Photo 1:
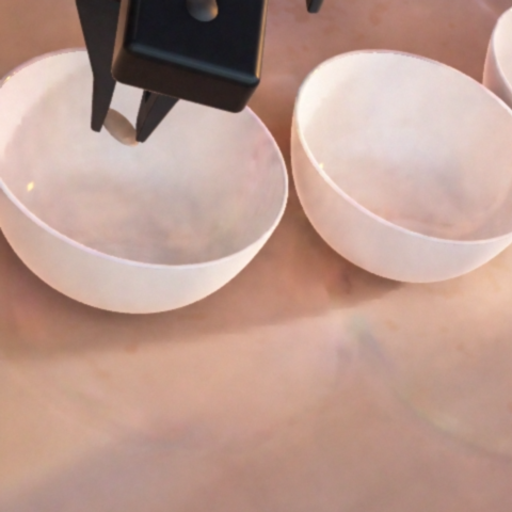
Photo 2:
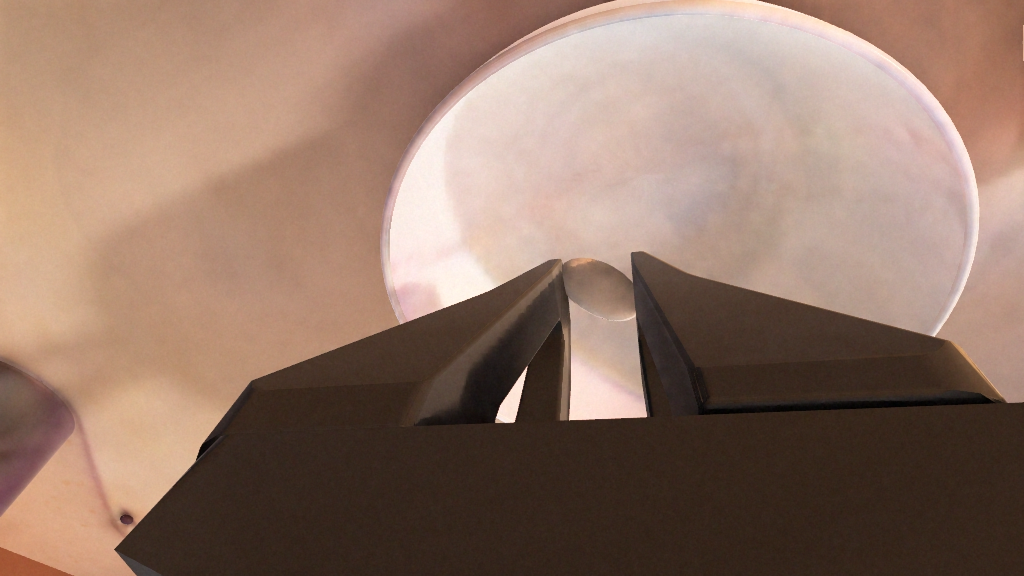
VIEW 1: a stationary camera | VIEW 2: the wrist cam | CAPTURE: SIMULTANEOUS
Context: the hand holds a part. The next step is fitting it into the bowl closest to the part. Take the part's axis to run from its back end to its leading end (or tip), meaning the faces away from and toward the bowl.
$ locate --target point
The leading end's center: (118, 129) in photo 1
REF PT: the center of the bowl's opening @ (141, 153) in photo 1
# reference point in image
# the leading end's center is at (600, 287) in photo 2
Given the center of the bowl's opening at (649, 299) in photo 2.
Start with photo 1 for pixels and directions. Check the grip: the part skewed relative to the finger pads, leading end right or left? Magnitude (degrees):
Can't tell exactly from this view: somewhere between 33.0° left and 1.0° right. A closer look or another angle would help.

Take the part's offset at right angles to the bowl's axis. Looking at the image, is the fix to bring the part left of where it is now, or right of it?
The fix is to bring it right.

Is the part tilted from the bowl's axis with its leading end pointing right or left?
Left

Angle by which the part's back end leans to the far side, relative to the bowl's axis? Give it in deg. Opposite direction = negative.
1.4

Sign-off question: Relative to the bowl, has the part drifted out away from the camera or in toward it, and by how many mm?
Out away from the camera, 5.6 mm

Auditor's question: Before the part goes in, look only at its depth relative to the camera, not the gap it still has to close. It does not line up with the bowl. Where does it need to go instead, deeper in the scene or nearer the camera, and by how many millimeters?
Nearer the camera, 5.6 mm
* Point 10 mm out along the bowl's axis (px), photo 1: (146, 134)
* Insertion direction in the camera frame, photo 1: [-0.40, 0.58, 0.71]
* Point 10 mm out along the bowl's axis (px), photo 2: (651, 331)
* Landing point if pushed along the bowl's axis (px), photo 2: (600, 277)
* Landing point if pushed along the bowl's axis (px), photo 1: (116, 135)
